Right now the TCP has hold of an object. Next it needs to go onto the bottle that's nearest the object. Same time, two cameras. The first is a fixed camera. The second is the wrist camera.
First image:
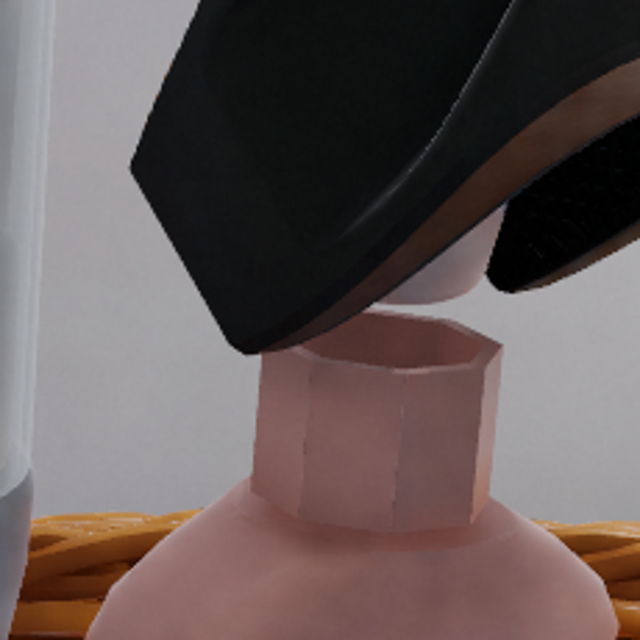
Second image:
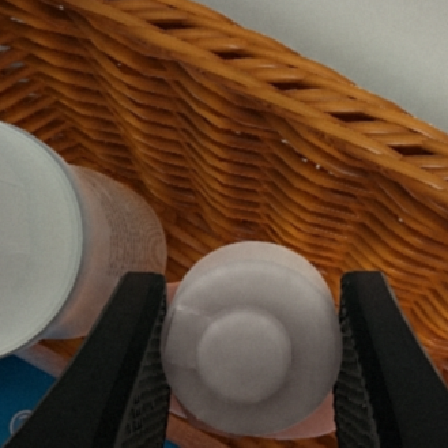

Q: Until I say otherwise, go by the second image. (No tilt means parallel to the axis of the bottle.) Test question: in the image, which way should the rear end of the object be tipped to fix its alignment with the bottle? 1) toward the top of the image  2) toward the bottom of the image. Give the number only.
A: 1
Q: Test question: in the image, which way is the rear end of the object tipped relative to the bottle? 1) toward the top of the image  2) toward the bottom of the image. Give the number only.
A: 2
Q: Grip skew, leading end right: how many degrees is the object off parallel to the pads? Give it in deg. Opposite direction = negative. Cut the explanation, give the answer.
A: 1
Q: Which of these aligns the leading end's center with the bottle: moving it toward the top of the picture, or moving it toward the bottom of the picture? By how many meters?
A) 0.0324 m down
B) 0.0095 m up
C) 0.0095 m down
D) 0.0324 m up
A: C
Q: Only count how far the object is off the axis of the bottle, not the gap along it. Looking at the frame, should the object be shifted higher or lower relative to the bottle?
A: Lower
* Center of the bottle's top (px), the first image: x=385, y=340
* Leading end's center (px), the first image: x=339, y=239
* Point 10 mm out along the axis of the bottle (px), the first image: x=395, y=224
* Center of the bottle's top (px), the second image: x=230, y=376
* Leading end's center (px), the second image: x=253, y=319
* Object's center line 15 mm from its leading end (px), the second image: x=250, y=353
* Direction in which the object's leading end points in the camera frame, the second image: [0.02, -0.16, 0.99]
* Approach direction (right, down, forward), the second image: [0.02, 0.09, 1.00]
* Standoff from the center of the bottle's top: 0.0060 m
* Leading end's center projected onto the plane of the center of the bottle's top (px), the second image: x=254, y=317
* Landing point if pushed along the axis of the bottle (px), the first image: x=333, y=307
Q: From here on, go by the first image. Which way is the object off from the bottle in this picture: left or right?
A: left
